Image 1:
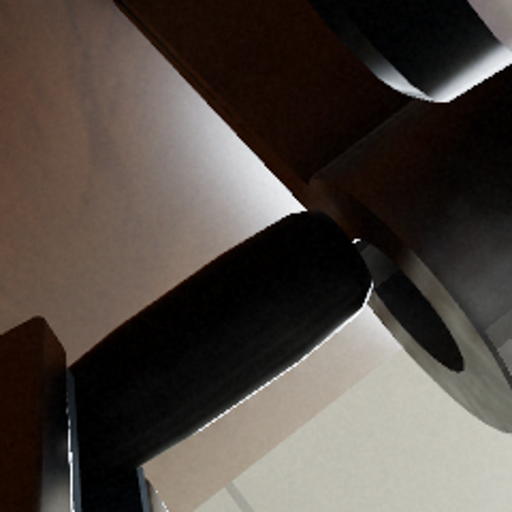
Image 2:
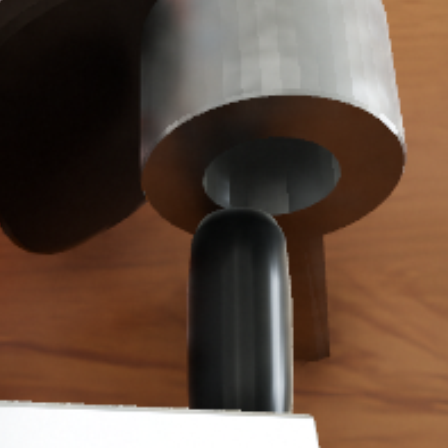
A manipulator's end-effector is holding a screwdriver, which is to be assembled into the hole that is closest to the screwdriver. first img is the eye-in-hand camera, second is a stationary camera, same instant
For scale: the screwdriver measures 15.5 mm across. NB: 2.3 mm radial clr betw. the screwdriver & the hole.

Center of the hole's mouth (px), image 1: [406, 305]
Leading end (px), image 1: [351, 244]
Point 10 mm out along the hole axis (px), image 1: [342, 356]
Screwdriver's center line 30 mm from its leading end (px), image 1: [144, 388]
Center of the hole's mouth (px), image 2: [271, 178]
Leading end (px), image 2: [237, 219]
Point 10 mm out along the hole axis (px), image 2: [275, 236]
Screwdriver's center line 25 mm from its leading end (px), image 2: [239, 369]
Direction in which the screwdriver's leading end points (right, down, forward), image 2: [0.04, -0.91, 0.40]
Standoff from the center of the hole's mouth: 0.12 cm
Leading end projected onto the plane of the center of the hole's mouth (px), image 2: [237, 213]
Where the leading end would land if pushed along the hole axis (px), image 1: [359, 238]
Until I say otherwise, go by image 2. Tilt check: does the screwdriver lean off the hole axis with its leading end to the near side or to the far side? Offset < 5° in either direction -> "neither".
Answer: neither
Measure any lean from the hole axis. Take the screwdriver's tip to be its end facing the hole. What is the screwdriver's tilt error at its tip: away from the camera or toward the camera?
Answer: The tip is off by 2.2° toward the camera.
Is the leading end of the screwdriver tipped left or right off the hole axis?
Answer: Right
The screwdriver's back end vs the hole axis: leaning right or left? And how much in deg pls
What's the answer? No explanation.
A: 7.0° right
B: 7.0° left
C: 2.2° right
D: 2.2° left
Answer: D
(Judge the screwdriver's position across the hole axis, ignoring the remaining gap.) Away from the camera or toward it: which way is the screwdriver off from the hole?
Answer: away
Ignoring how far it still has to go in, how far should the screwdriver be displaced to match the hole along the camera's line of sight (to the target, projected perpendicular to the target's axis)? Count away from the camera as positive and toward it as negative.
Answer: -8.6 mm
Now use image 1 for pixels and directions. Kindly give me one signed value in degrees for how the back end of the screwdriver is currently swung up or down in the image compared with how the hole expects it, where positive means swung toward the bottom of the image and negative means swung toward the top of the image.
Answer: -2.8°
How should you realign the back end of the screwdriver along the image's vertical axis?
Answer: Tilt it down
